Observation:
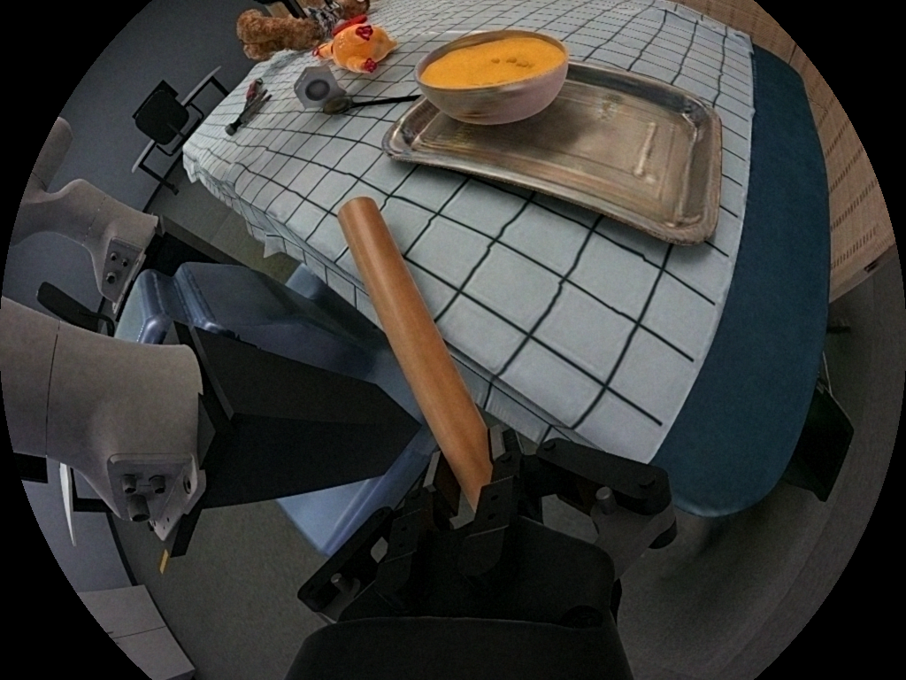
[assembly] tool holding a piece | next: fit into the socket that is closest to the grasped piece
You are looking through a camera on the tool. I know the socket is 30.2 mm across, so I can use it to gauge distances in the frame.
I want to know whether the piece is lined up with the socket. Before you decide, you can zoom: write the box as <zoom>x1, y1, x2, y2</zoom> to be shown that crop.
<zoom>120, 20, 530, 430</zoom>
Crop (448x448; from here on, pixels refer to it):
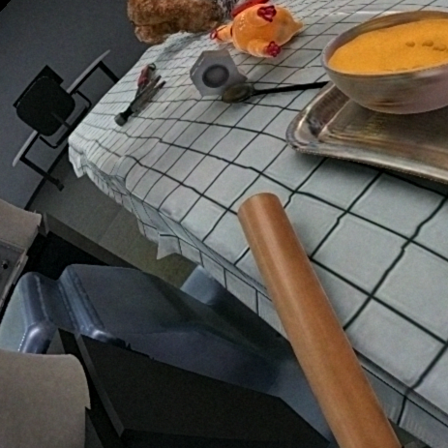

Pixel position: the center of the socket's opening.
[215, 76]

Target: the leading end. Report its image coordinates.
[258, 207]

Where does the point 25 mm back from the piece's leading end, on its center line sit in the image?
[271, 238]

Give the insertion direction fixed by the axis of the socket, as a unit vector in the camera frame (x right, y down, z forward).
[-0.39, -0.85, 0.35]

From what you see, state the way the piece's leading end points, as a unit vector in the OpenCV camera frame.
[-0.44, -0.88, 0.15]

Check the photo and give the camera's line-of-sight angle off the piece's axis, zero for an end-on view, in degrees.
52

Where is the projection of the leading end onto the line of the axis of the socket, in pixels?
[251, 196]

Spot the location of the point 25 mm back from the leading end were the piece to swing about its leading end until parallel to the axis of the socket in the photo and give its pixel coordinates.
[267, 234]

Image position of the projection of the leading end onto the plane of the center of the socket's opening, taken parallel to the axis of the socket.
[219, 83]

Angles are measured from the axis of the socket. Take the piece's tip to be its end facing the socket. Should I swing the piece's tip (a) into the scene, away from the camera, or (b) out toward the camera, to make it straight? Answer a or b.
a

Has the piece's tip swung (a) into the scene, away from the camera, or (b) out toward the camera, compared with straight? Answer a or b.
b

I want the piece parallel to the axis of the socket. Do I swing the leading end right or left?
Right

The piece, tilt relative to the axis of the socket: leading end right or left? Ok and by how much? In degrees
4° left

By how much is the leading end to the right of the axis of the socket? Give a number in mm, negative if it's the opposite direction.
2

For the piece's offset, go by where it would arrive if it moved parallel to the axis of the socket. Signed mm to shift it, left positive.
2 mm

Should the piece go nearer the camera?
Yes
